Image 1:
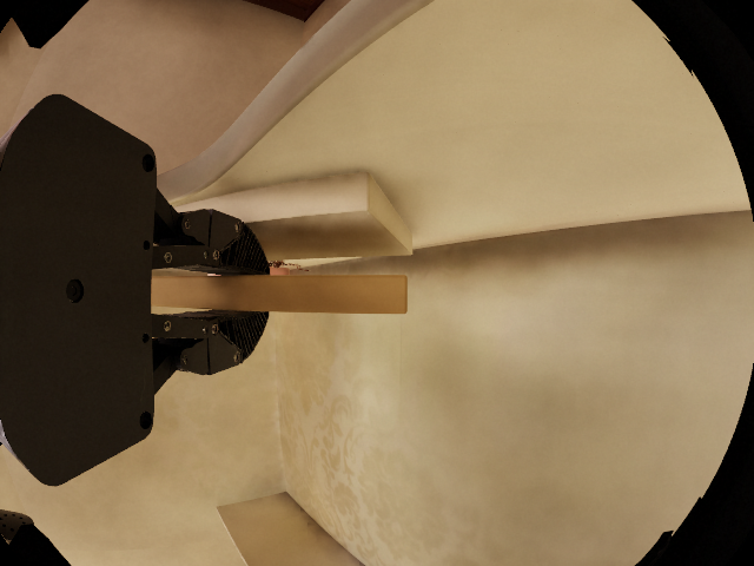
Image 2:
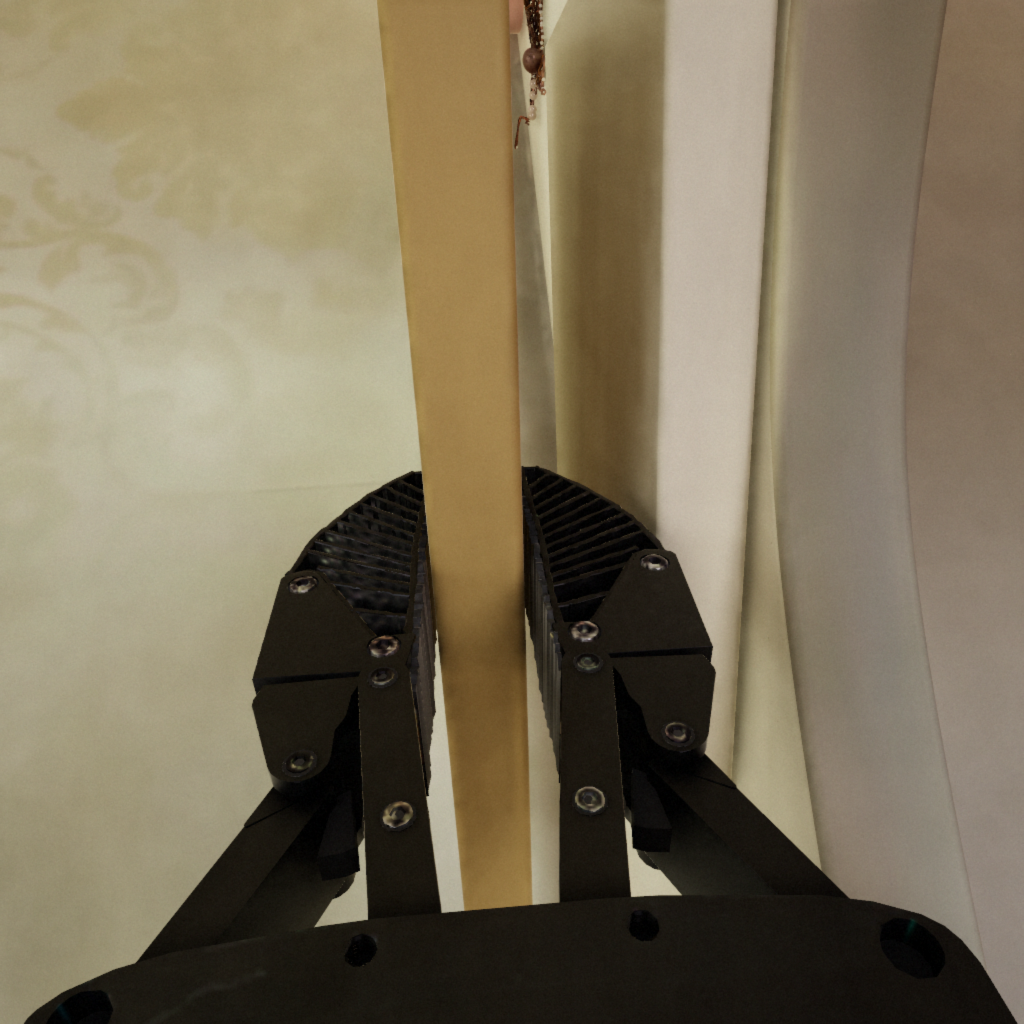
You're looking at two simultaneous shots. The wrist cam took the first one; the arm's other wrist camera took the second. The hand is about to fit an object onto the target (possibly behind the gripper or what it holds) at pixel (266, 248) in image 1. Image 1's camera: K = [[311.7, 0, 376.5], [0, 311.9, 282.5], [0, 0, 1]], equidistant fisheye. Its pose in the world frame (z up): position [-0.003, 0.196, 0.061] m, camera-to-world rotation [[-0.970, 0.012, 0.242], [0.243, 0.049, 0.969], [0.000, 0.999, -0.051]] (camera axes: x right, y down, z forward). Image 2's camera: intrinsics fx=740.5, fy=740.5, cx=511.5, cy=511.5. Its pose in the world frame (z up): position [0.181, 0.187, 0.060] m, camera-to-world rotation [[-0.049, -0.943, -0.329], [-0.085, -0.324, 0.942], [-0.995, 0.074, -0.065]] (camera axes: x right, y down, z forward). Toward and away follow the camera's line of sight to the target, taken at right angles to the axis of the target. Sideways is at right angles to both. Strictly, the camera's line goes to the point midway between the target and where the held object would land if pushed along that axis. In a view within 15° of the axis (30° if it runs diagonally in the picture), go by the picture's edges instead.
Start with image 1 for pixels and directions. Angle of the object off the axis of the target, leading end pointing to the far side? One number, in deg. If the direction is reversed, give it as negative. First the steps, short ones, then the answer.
If it were straight, the object would be seen about 87° from end-on
It's seen about 88° from end-on
Its tail end leans 88 - 87 = 1° to the far side, so its leading end points to the near side
Answer: -1
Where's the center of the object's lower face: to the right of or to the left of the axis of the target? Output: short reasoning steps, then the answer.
Leading end at (268, 280), target at (266, 248)
Gap along the axis ≈ 27.5 mm
Pushed straight on, it lands at (269, 244)
Its miss has a component of 2.5 px right
Scale that way ≈ 1.25 px/mm
Offset = 2.5 / 1.25 = 2.0 mm
Answer: right
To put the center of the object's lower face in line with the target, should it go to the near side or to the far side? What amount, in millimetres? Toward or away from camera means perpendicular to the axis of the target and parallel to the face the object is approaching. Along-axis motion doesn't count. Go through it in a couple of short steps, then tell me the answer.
Image 1: leading end at (268, 280), target at (266, 248)
Image 2: leading end at (501, 439), target at (588, 388)
Let g be the gap along the axis, d the offset away from image 1's camera, and s the offset to the right in image 1
s ≈ 2.0 mm
In image 1 it looks 24.7 mm out along the axis: 0.99 g + 0.16 d = 24.7
In image 2 it looks 12.8 mm across the axis (down is positive): -0.7 d + 0.71 s = 12.8
Solving: g = 27.6 mm, d = -16.3 mm
Answer: 16.3 mm to the far side
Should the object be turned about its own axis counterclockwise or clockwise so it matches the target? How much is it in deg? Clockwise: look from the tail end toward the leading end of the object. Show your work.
Across its leading end, its midline runs from (169, 281) to (406, 280)
Matched to the target, that would run from (181, 281) to (404, 279)
So it's rolled about 9° clockwise
Answer: 9° counterclockwise
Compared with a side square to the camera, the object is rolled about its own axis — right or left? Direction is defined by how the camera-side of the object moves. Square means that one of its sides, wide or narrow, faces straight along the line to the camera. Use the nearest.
left
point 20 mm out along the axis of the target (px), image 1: (265, 272)
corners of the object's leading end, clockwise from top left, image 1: (102, 277), (407, 274), (405, 283), (215, 283)
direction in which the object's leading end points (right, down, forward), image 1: [0.00, -1.00, 0.03]
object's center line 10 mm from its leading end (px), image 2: (466, 441)
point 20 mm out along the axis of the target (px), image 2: (522, 392)
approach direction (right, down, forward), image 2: [1.00, -0.07, 0.06]
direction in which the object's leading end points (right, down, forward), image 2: [1.00, -0.06, 0.05]
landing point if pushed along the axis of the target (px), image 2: (596, 432)
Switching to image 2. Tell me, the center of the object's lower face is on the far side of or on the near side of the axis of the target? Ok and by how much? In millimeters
9.7 mm to the near side
